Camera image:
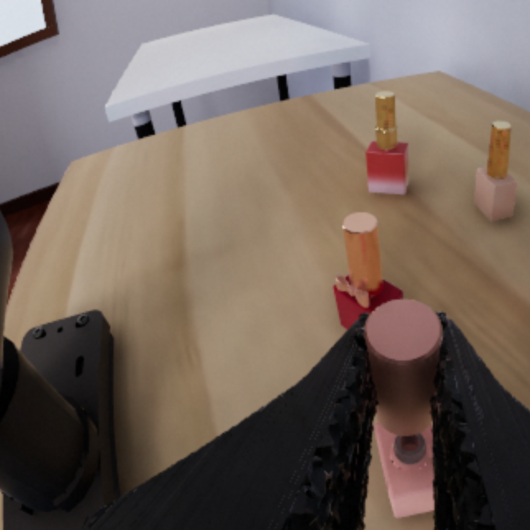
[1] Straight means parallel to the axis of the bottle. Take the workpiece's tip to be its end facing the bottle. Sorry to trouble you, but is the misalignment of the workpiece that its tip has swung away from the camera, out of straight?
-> Yes

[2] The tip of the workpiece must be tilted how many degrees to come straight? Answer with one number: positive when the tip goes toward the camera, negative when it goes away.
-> +6°
